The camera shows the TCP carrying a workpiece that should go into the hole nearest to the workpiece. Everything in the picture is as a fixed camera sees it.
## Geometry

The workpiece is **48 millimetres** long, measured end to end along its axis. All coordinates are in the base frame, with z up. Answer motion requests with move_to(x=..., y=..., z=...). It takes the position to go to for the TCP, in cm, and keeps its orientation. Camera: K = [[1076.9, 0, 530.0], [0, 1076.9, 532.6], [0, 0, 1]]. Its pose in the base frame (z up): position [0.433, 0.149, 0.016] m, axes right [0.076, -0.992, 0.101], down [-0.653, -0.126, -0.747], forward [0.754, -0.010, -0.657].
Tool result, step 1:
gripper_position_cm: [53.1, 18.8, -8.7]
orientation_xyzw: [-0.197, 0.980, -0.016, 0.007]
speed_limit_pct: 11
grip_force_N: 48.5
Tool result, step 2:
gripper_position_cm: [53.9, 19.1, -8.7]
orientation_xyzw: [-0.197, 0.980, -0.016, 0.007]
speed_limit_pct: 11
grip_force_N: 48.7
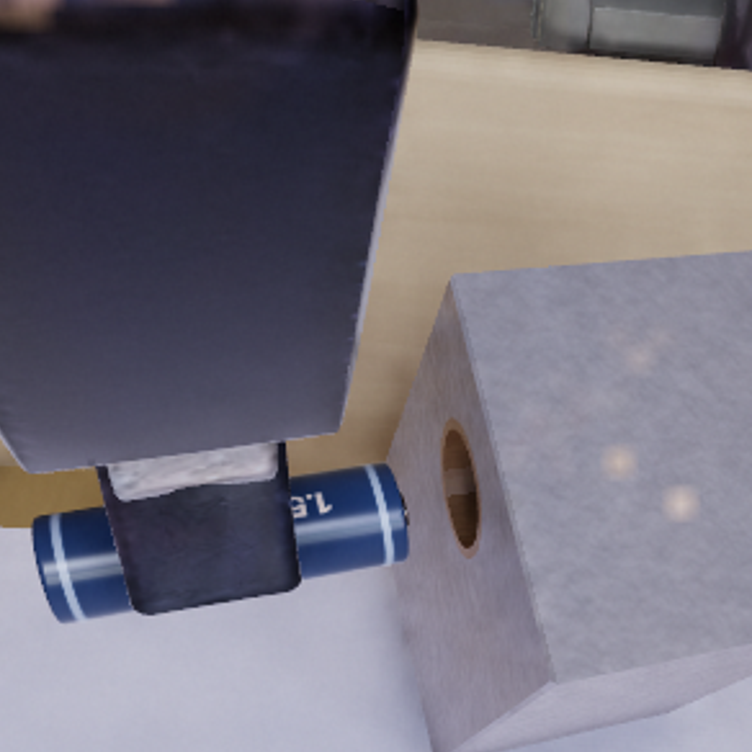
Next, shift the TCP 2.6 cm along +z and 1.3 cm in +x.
move_to(x=55.2, y=19.1, z=-6.1)

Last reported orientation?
[-0.197, 0.980, -0.016, 0.007]
